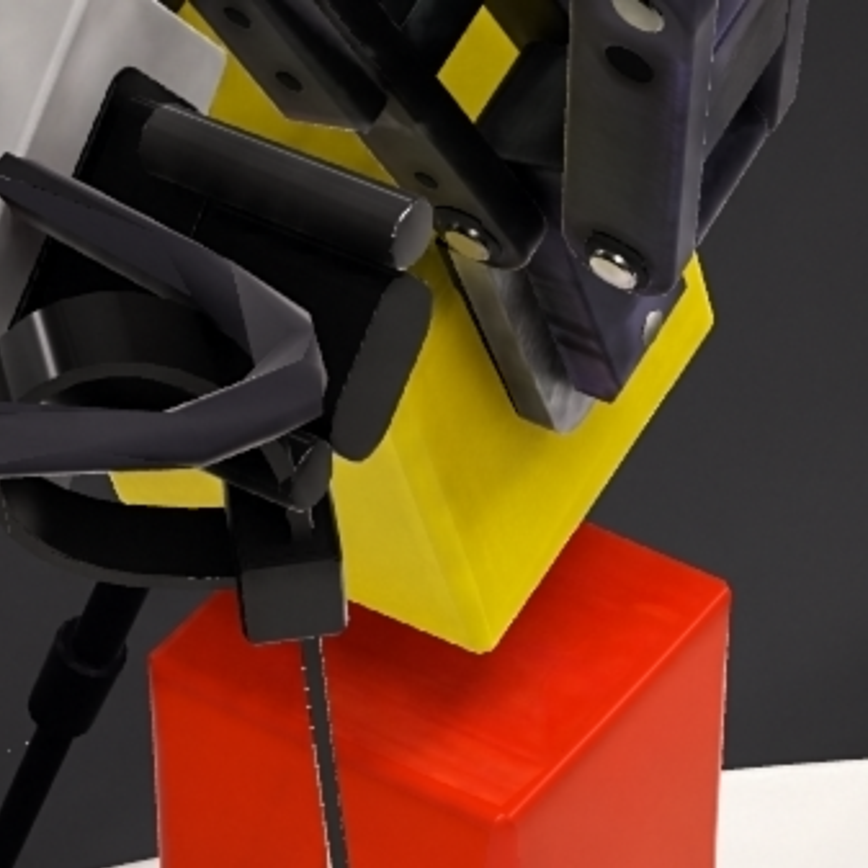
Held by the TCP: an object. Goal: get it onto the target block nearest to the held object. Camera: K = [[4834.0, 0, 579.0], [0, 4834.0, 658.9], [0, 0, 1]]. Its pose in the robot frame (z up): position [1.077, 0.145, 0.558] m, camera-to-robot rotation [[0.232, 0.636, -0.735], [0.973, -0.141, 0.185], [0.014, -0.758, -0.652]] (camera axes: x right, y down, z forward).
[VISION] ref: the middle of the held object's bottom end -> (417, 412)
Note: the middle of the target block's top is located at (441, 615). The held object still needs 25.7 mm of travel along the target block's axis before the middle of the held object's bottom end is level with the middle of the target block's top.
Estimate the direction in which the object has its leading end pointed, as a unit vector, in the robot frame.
[-0.23, 0.25, -0.94]
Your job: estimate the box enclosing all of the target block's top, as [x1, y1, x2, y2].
[138, 430, 738, 817]
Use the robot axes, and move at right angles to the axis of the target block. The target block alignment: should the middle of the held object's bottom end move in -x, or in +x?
+x
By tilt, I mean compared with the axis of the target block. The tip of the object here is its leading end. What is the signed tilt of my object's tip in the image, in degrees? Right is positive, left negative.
11.3°
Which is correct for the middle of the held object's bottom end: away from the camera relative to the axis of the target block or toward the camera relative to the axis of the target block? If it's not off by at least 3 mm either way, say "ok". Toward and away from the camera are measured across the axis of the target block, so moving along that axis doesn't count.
away
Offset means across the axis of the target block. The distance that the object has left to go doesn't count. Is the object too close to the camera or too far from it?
Too far
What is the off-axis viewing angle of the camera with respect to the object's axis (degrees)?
37.7°
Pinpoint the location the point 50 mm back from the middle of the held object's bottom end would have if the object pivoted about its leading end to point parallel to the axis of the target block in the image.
(413, 34)
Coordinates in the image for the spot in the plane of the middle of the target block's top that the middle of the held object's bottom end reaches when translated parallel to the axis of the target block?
(418, 589)
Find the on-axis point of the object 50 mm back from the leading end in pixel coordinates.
(318, 131)
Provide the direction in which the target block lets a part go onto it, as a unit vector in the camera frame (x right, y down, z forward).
[-0.01, 0.76, 0.65]
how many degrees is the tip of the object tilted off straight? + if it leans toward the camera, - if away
-16.1°
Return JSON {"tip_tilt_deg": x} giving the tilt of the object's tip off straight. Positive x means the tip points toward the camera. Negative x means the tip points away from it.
{"tip_tilt_deg": -16.1}
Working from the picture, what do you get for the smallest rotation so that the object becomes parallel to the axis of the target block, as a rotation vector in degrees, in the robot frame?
[-14, -13, 0]
